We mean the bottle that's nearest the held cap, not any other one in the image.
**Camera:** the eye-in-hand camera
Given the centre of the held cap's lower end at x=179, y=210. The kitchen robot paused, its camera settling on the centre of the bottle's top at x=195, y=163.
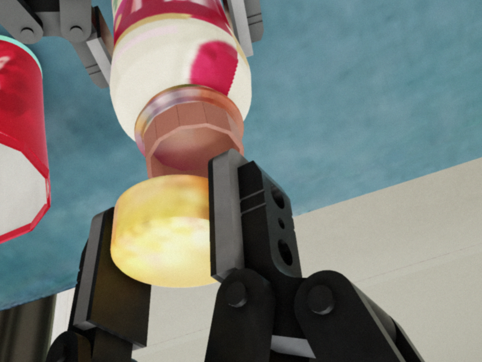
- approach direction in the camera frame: [-0.11, -0.63, 0.77]
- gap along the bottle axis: 21.2 mm
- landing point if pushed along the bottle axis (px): x=172, y=163
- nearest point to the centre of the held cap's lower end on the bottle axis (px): x=204, y=209
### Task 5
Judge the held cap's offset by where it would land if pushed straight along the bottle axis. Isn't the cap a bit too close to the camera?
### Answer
Yes
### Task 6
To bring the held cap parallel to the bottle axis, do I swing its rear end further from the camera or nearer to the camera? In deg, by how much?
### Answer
7° nearer
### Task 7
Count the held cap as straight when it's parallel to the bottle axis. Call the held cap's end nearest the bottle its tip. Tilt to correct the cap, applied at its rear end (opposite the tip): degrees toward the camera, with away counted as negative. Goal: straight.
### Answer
7°
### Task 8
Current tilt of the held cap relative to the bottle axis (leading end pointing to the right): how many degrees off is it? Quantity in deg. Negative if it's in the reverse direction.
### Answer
8
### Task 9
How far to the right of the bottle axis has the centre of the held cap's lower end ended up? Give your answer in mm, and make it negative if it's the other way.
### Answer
-7.4
